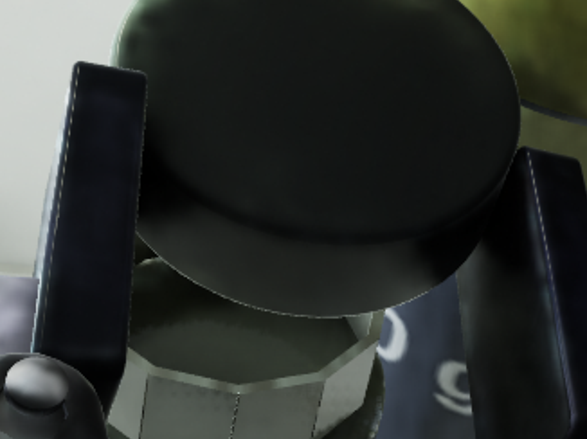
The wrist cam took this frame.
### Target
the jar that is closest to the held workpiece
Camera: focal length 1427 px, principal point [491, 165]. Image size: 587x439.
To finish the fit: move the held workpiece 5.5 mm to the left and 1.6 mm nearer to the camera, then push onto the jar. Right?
No. Swing the held workpiece's back end 14 degrees further from the camera, pivoting on its lower end. Then make that move, and push it straight on.
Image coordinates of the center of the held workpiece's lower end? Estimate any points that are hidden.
[303, 159]
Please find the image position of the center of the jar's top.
[233, 276]
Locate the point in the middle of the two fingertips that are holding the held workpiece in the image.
[310, 162]
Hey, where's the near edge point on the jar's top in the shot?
[210, 391]
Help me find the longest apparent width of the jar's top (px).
323 px
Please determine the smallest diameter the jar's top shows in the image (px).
211 px
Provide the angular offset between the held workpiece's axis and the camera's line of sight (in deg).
40 degrees
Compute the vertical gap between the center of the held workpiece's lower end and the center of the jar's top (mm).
17.6 mm
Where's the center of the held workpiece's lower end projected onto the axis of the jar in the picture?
[253, 159]
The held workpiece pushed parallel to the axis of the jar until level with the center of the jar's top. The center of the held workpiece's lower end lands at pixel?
[281, 275]
